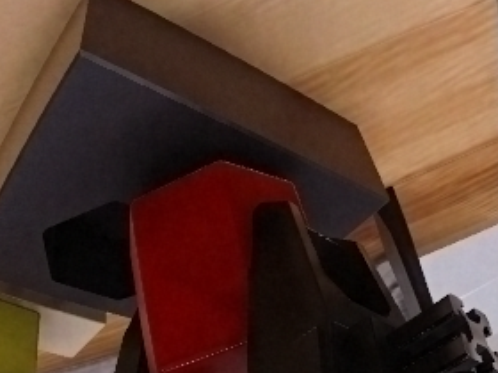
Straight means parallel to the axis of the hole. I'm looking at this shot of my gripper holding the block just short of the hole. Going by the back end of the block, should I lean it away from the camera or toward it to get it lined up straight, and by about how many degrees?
Toward the camera, 5.8°
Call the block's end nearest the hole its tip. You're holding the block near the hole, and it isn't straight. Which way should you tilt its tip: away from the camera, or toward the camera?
away
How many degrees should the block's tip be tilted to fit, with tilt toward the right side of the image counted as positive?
6.8°
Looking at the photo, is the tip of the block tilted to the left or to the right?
To the left.
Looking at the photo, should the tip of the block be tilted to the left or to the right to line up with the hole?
To the right.
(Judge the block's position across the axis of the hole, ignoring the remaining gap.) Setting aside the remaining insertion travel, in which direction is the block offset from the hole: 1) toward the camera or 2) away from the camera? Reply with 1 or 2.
1
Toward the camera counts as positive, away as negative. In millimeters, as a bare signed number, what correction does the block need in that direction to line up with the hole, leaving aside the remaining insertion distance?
-22
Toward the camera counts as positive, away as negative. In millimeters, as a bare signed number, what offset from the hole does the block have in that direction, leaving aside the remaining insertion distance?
22
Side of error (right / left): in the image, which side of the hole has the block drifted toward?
Right
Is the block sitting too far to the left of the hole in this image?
No
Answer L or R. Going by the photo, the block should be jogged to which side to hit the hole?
L
